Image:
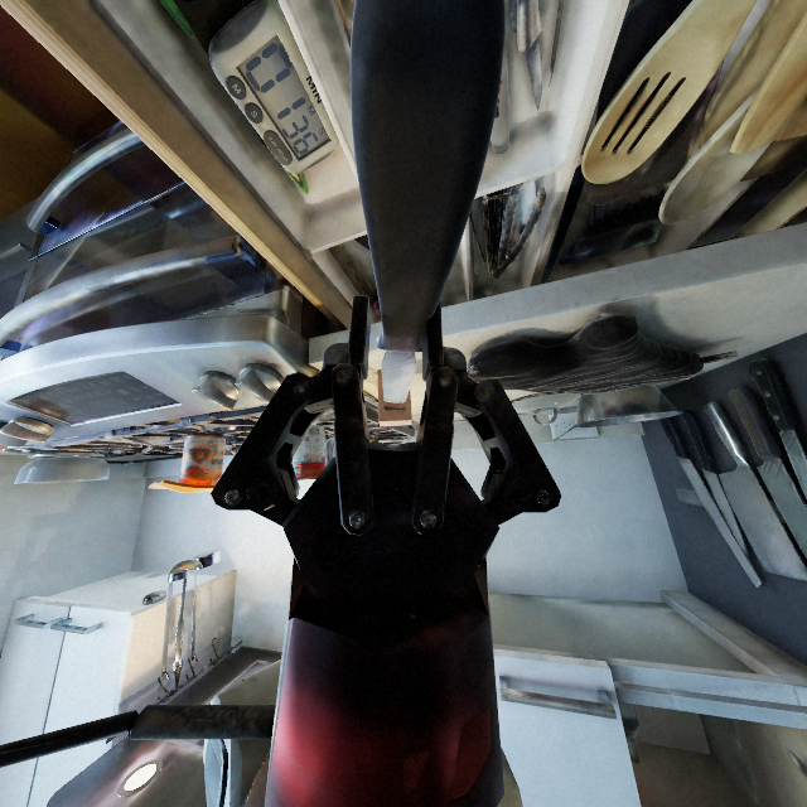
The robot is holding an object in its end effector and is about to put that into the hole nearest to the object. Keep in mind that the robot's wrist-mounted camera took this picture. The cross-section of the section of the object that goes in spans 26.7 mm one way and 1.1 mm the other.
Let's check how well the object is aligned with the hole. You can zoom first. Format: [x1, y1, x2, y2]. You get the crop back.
[330, 340, 460, 470]
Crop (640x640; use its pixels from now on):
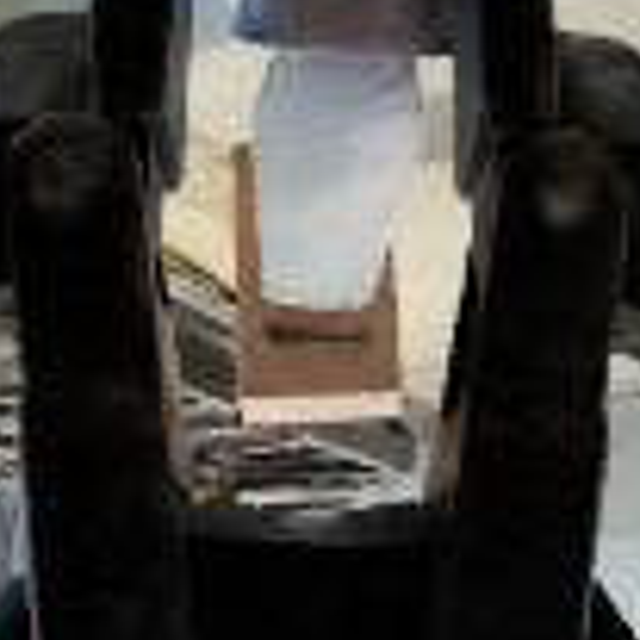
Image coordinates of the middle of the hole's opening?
(316, 332)
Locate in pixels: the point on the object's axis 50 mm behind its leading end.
(321, 249)
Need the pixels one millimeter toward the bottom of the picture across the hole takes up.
3.3
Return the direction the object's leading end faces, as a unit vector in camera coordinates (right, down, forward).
[-0.05, 0.24, 0.97]
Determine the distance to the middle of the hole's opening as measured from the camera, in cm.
36.7 cm
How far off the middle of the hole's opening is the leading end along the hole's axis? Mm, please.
Hard to tell from nearly end-on: about 37 to 74 mm. A look from the side would help.
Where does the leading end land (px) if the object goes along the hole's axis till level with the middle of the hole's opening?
(317, 351)
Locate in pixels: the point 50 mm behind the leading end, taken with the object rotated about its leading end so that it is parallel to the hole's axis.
(319, 246)
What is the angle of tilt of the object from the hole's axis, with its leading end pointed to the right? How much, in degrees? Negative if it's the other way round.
-1
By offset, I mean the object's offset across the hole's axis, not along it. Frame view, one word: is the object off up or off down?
down
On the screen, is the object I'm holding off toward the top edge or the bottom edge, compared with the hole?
bottom
